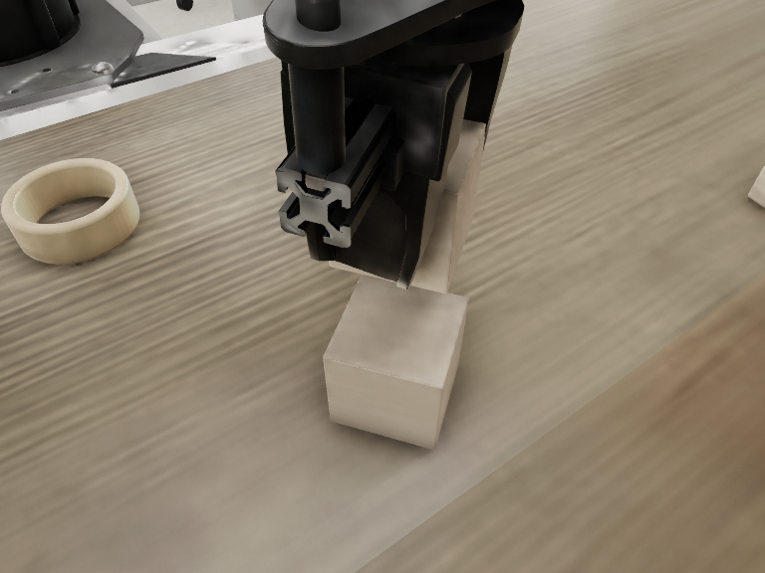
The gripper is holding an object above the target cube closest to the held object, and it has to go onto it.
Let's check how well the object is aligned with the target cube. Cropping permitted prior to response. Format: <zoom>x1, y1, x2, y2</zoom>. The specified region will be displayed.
<zoom>280, 110, 580, 410</zoom>
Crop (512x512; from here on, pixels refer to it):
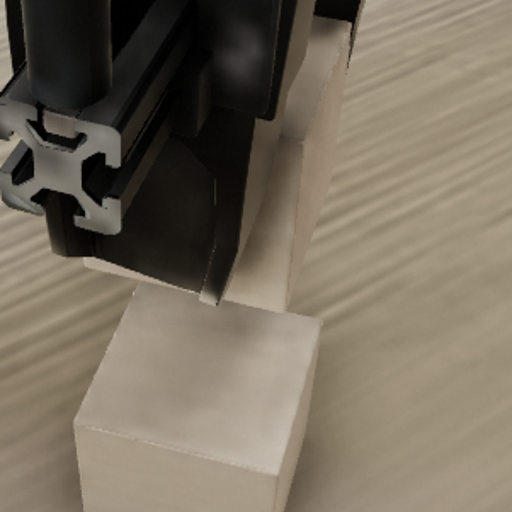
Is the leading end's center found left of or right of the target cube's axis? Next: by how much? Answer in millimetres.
0.6 mm right
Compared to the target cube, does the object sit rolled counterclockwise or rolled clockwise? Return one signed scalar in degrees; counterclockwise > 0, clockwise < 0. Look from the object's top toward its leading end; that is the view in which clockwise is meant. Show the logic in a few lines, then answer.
Across its leading end, its midline runs from (119, 203) to (309, 245)
Matched to the target cube, that would run from (119, 204) to (309, 244)
So it's rolled about 1° clockwise
Final answer: -1
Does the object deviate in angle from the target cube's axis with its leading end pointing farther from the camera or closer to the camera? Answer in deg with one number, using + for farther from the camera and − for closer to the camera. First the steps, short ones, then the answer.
If it were straight, the object would be seen about 48° from end-on
It's seen about 48° from end-on
Its top leans 48 - 48 = 0°
Final answer: 0
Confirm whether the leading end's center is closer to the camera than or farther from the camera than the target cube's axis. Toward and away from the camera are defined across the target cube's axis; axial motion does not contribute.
farther
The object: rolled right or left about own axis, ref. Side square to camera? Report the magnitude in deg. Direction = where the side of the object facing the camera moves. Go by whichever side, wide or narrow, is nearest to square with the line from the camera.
15 degrees left
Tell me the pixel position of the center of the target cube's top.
(203, 368)
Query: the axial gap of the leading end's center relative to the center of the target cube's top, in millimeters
11.5
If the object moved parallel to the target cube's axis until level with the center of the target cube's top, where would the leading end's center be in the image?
(210, 280)
